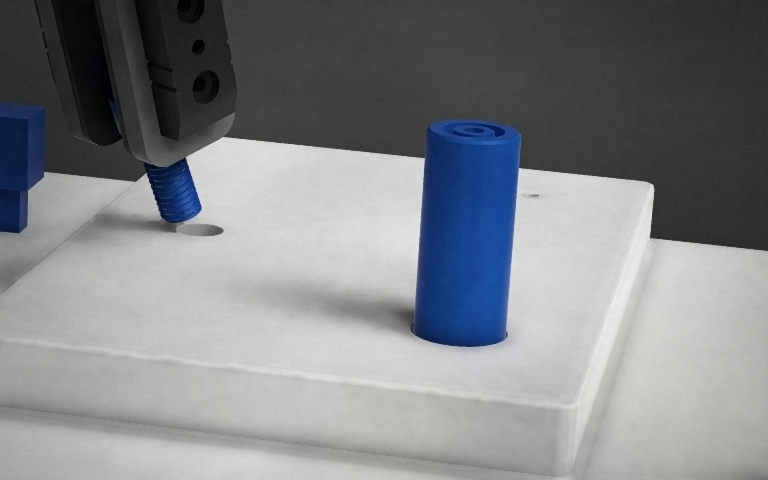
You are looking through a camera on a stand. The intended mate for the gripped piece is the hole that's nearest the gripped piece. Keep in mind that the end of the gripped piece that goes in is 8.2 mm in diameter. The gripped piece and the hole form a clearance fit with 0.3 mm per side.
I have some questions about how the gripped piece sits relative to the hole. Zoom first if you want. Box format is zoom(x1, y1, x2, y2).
zoom(110, 110, 270, 270)
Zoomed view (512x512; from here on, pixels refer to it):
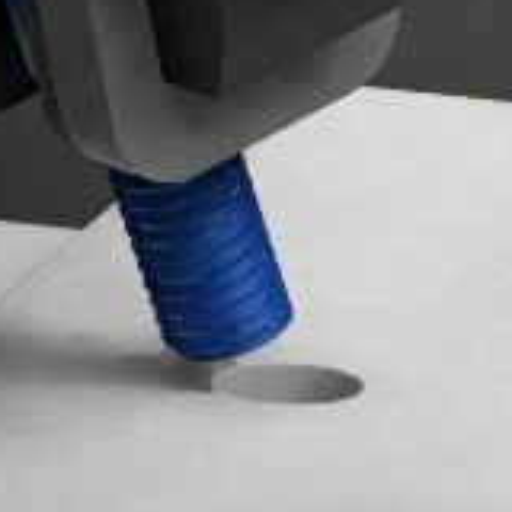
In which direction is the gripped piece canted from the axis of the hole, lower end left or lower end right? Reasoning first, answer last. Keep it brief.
Lower end at (228, 326)
10 mm back along its center line: (183, 188)
If it were straight, that would be at (234, 167)
The difference has a component of 50.3 px left
At about 16.66 px/mm, that's 50.3 / 16.66 = 3.0 mm
Its top leans asin(3.0 / 10) = 17° that way, so its lower end points right
=> right
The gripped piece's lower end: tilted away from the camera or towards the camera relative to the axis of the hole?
away
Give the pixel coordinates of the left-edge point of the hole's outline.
(213, 379)
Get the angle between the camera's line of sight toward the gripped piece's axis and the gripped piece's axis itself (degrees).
61
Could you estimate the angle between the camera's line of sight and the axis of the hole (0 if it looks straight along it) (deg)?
74
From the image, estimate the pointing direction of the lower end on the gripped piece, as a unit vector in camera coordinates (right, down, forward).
[0.23, 0.82, 0.52]
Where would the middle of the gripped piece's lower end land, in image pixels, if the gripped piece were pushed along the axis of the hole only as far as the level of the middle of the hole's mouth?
(226, 382)
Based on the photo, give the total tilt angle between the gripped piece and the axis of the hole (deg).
23
